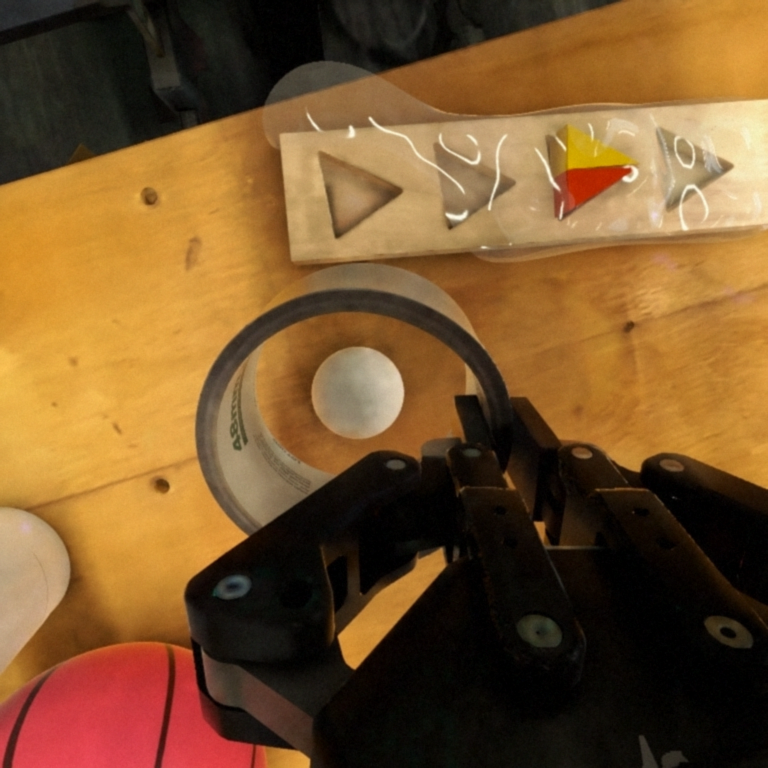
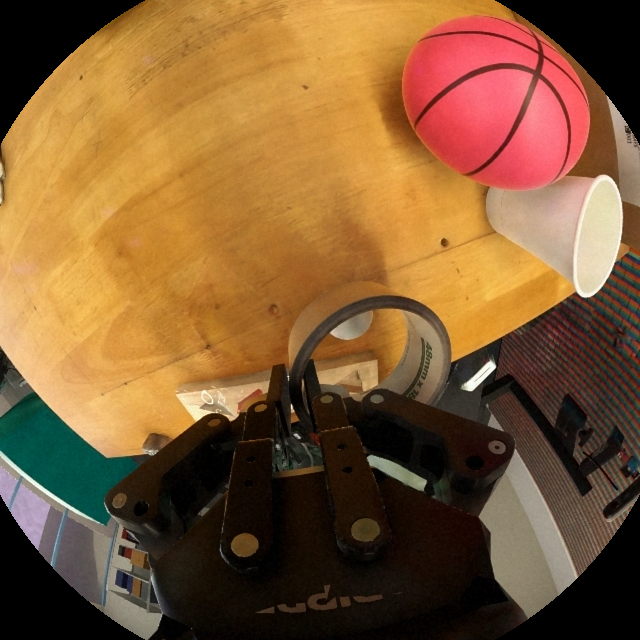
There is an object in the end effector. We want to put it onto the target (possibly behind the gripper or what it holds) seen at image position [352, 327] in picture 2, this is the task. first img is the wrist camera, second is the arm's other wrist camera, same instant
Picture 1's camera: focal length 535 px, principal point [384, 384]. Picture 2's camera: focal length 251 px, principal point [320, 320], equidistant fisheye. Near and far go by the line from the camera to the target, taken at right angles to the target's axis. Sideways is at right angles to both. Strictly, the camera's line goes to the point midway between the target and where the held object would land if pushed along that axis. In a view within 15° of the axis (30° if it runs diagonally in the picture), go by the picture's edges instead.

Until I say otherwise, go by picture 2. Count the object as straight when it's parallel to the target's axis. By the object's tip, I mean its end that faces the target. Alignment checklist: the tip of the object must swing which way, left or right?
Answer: right
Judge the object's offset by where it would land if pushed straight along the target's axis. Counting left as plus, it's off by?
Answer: 2.5 mm
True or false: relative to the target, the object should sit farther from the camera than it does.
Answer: False
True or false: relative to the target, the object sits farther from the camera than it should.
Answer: True
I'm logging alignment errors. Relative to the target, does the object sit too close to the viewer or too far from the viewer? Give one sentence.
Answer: It sits too far from the viewer.
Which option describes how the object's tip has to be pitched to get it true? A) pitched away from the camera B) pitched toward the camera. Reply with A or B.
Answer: B
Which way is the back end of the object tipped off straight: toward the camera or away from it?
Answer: The back end is tipped toward the camera.
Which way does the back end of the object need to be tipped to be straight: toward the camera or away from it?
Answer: The back end needs to be tipped away from the camera.
